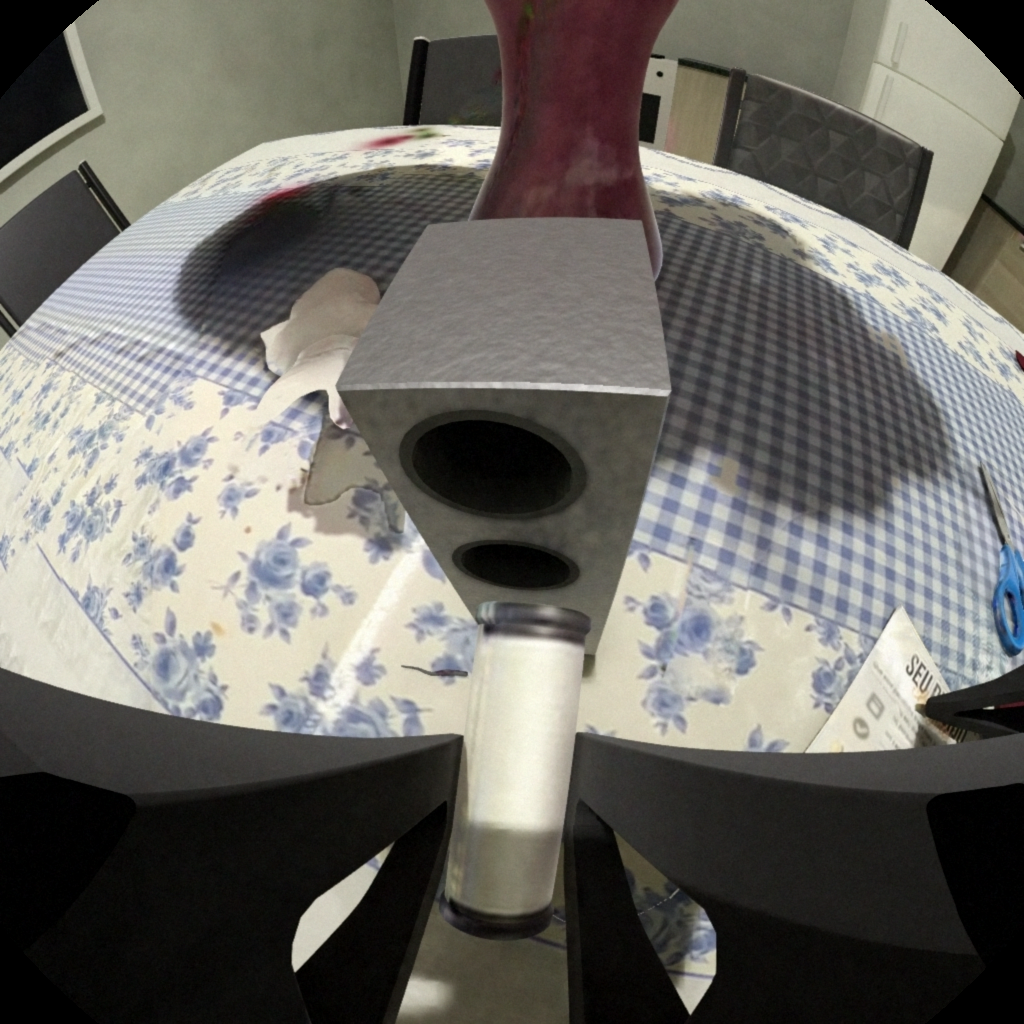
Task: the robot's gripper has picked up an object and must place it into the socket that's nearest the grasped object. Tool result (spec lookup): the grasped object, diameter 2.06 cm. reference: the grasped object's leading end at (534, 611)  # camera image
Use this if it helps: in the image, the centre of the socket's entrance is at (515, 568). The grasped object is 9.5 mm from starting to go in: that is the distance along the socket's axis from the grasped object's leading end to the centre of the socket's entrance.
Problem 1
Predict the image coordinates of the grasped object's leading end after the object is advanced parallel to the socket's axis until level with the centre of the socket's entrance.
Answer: (540, 563)
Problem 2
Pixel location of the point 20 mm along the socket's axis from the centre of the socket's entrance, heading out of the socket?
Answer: (500, 669)
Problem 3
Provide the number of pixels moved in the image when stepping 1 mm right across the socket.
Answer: 5.1
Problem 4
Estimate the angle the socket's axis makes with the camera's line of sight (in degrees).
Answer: 68°
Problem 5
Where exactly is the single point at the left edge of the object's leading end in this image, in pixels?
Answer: (476, 604)
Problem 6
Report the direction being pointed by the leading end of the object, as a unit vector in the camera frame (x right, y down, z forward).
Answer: [0.12, -0.93, 0.34]
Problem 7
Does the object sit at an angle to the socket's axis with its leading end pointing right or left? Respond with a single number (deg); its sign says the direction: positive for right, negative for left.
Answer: -1
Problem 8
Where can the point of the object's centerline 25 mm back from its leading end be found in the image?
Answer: (518, 749)
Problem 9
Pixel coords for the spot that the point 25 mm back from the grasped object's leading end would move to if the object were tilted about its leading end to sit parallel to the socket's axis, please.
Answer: (515, 751)
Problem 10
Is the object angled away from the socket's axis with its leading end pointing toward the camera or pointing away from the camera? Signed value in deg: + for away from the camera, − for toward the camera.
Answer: -9
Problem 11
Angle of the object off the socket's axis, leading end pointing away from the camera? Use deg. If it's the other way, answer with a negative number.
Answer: -9
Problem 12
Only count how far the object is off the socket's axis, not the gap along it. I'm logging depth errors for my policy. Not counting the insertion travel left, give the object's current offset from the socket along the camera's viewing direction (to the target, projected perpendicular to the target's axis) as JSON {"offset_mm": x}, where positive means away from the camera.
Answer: {"offset_mm": -4.0}
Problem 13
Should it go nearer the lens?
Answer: No
